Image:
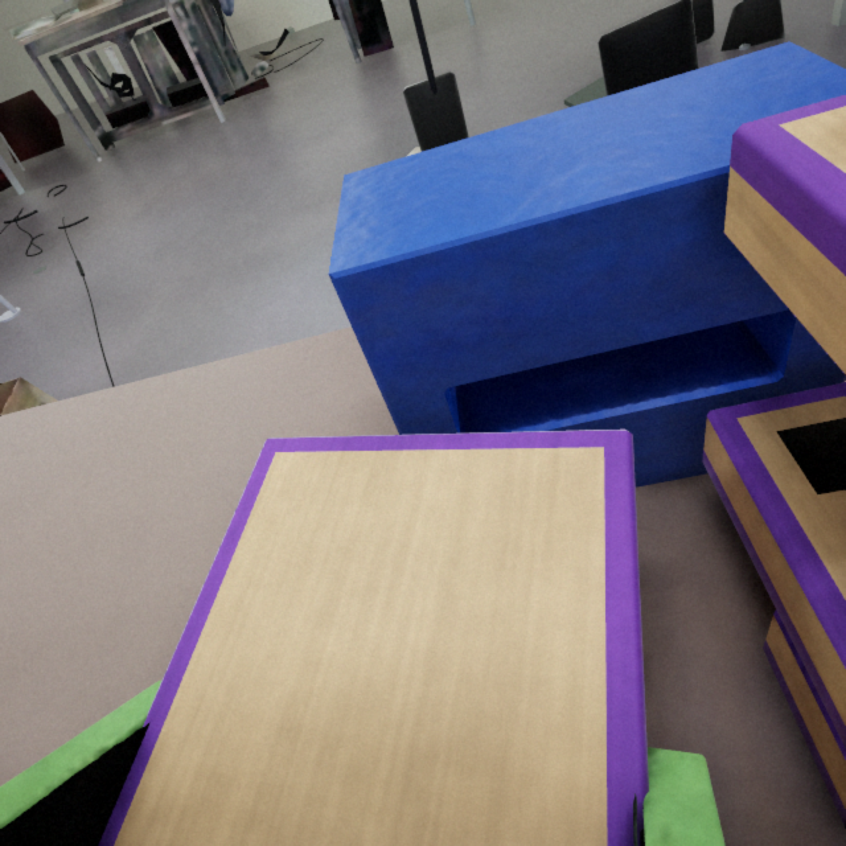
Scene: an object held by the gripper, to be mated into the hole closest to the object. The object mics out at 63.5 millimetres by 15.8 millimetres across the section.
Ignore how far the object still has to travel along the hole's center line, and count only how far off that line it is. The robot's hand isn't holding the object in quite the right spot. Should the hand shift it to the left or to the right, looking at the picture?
It should shift it to the right.
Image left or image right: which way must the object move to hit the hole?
Image right
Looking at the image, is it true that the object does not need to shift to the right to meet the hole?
No
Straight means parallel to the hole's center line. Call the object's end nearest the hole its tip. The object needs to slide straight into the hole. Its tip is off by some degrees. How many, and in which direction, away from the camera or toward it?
4 degrees, toward the camera.
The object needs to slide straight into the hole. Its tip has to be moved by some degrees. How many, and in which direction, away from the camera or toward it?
4 degrees, away from the camera.
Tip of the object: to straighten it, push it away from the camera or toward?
Away
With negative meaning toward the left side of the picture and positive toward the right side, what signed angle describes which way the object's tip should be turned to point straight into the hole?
-14°
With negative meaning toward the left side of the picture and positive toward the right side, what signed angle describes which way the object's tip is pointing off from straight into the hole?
+14°
